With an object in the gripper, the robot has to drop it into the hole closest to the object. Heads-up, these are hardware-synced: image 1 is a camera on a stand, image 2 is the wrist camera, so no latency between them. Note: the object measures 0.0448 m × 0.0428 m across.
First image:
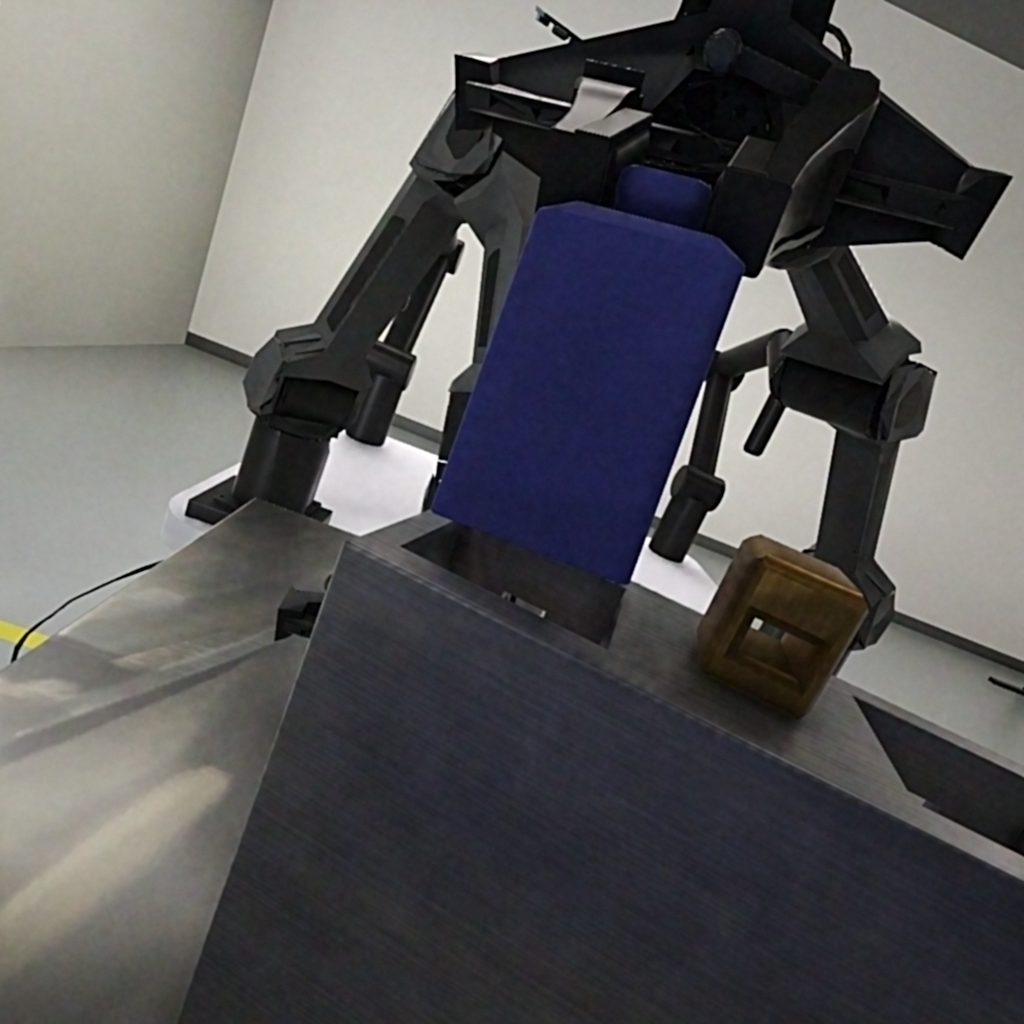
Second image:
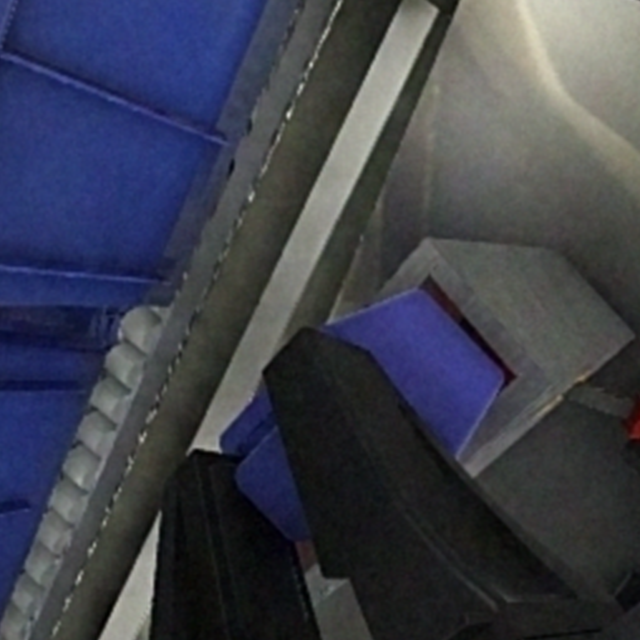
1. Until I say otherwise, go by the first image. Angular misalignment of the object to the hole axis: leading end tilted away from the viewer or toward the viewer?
Toward
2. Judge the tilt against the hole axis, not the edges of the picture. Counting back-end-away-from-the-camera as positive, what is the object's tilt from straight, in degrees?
12.2 degrees
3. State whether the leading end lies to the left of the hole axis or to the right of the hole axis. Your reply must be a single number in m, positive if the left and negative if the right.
0.000
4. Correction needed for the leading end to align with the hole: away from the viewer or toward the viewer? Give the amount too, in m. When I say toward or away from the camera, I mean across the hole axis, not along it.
0.000 m
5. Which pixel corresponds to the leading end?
[539, 546]
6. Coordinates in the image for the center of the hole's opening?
[527, 569]
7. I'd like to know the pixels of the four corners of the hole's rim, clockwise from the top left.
[400, 546], [470, 513], [627, 588], [606, 648]
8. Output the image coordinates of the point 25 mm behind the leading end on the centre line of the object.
[575, 446]
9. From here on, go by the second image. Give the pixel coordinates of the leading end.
[417, 375]
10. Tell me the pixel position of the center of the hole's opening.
[426, 371]
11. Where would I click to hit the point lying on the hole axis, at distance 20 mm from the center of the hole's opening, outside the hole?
[397, 380]
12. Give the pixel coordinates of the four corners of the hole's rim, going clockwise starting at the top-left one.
[429, 275], [516, 377], [424, 462], [347, 365]
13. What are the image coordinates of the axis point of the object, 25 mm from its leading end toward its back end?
[393, 397]
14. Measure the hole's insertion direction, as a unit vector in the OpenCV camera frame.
[0.39, -0.12, 0.91]
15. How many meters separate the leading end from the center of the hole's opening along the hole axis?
0.006 m
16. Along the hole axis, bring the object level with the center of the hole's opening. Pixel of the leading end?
[427, 372]
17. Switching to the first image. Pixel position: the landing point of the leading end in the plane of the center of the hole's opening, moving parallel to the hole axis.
[528, 570]
